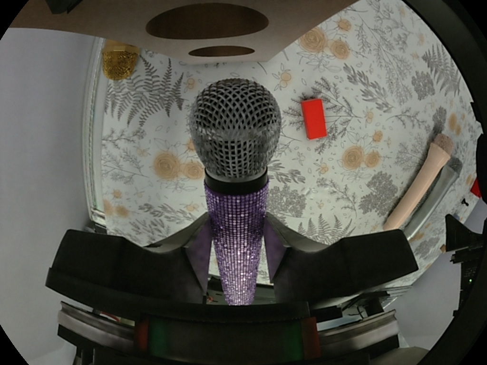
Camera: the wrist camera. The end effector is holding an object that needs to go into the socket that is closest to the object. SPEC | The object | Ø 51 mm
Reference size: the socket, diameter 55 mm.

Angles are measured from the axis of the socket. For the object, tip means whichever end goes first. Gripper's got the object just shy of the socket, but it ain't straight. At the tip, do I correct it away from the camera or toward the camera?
Away
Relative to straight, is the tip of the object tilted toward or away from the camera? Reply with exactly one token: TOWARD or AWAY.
TOWARD
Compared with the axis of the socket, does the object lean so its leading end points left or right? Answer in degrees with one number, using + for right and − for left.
0
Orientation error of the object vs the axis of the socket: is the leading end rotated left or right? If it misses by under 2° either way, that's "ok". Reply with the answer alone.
ok
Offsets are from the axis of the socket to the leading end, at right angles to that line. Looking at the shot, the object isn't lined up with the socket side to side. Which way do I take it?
Left
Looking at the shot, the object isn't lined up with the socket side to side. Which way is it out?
Right
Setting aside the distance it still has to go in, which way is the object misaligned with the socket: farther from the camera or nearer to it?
Farther
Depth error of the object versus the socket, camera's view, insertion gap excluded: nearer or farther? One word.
farther
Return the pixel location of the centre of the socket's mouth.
x=207, y=25
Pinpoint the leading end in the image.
x=234, y=77
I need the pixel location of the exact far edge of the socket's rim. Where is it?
x=210, y=39
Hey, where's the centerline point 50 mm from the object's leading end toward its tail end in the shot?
x=235, y=162
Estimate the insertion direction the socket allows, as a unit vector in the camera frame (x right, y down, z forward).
[-0.01, -0.88, -0.48]
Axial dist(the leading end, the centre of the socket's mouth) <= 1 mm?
no
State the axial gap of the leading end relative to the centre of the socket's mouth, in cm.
2.58 cm
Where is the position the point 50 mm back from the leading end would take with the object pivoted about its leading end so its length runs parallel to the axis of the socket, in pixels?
x=236, y=164
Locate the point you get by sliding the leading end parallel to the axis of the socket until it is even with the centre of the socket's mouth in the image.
x=234, y=31
